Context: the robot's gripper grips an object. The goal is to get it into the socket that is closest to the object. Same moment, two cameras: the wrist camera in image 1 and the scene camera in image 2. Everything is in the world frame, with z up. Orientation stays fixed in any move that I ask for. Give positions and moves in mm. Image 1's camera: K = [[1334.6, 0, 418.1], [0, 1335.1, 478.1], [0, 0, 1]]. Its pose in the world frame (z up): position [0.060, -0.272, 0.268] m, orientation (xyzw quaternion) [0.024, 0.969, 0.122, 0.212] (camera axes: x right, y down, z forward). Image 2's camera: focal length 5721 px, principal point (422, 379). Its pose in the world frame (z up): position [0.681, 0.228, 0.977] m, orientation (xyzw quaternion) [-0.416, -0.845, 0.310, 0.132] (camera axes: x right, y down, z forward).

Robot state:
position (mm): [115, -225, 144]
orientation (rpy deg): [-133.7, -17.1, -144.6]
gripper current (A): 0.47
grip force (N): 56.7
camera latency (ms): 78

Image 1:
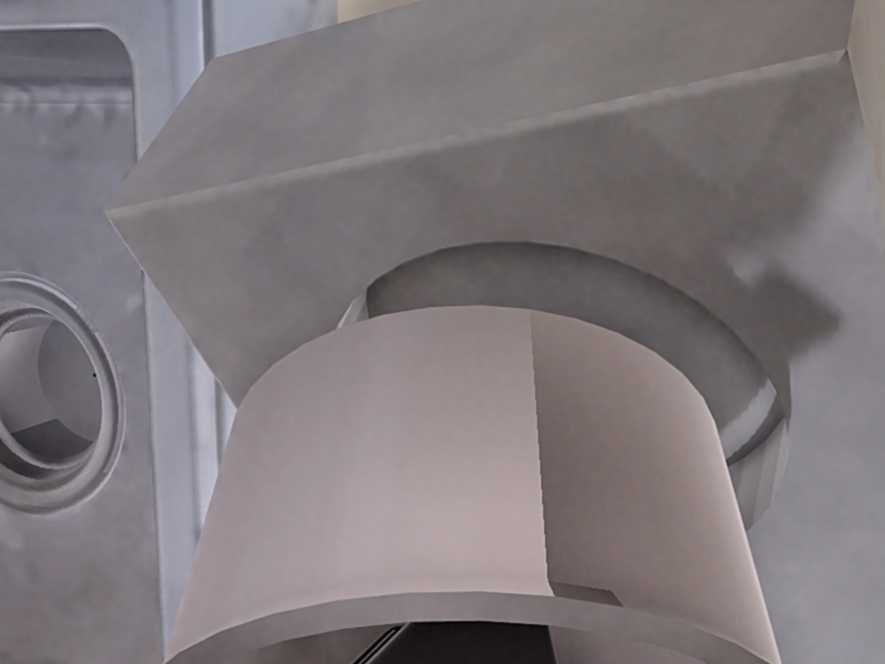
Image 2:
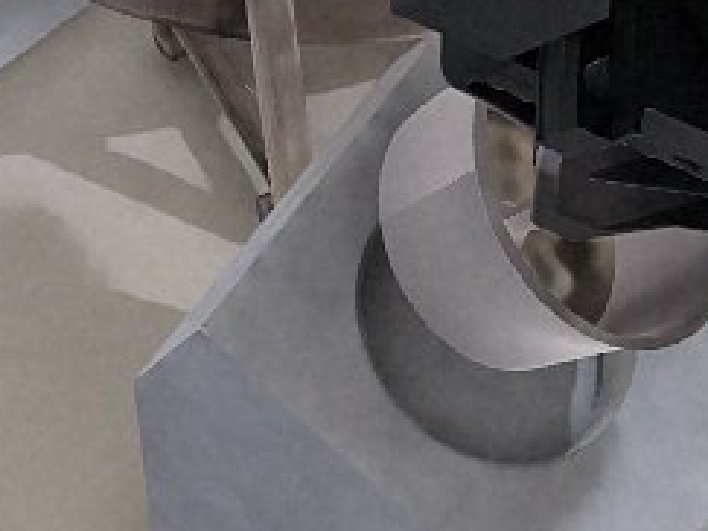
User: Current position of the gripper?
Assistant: [115, -225, 144]

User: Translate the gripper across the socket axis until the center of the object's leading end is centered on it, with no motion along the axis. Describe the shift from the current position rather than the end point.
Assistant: [-1, 12, -8]
